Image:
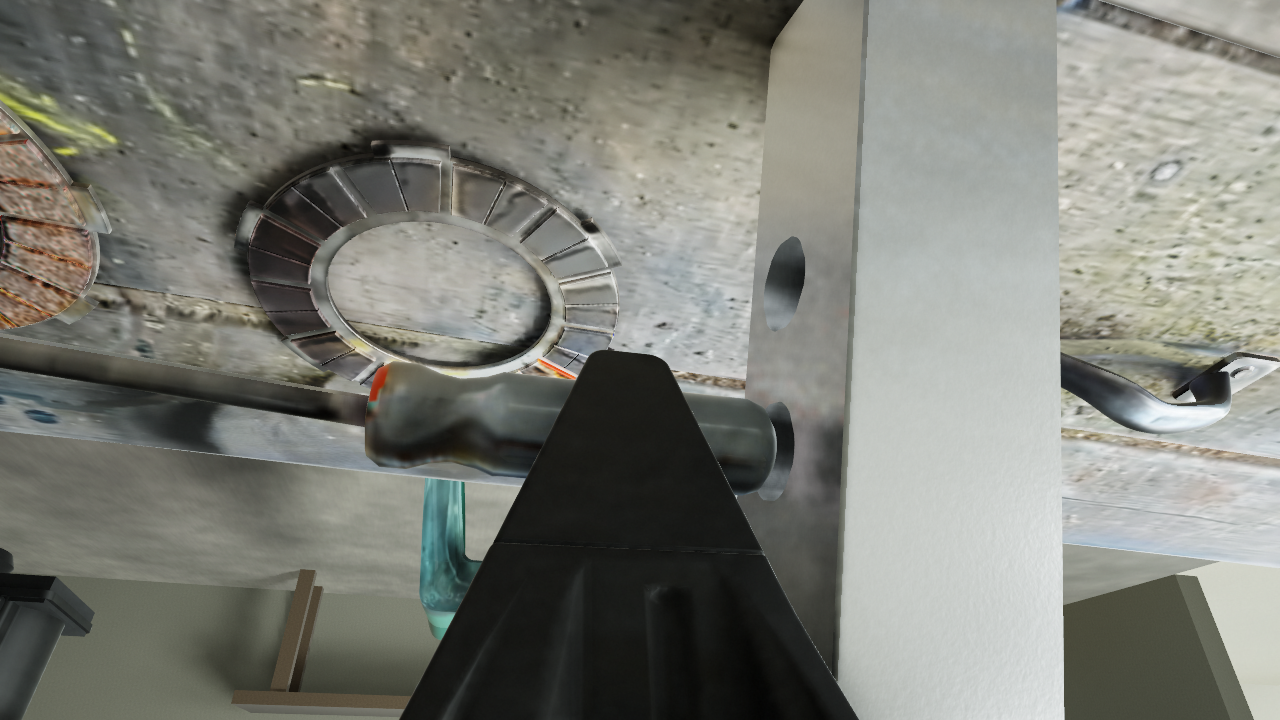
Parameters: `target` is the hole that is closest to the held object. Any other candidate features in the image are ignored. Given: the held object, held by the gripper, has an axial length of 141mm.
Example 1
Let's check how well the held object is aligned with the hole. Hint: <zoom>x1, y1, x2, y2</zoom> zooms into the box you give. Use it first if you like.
<zoom>380, 160, 930, 710</zoom>
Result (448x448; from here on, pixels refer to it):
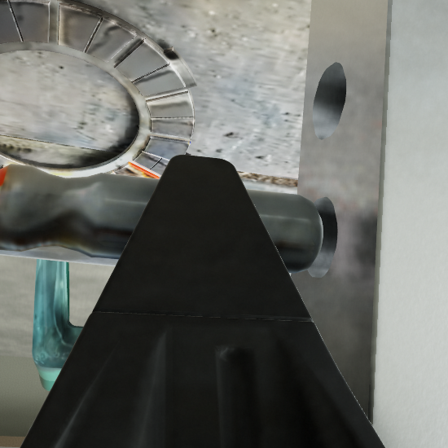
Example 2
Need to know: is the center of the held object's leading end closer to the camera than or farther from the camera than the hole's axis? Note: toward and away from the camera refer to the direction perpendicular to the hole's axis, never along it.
closer
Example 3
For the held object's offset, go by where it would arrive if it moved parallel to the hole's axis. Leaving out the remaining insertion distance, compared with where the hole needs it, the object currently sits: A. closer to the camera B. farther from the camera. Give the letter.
A
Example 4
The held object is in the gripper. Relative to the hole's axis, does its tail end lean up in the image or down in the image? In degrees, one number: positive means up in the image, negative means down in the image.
0.1
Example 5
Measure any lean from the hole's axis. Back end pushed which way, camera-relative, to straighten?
Toward the camera.
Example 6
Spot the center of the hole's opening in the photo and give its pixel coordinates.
(319, 237)
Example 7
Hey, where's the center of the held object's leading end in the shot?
(314, 237)
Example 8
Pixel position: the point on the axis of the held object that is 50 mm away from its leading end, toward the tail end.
(38, 202)
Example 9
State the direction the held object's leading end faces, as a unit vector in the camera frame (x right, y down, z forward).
[0.97, 0.14, 0.20]
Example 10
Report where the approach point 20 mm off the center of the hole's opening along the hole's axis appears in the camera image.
(220, 224)
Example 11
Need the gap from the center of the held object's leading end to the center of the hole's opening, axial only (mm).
2.7 mm
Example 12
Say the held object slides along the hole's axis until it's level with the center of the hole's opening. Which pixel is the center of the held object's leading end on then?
(327, 239)
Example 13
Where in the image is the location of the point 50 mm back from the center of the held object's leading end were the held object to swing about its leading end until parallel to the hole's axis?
(37, 202)
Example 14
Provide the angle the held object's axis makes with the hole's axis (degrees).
1.5°
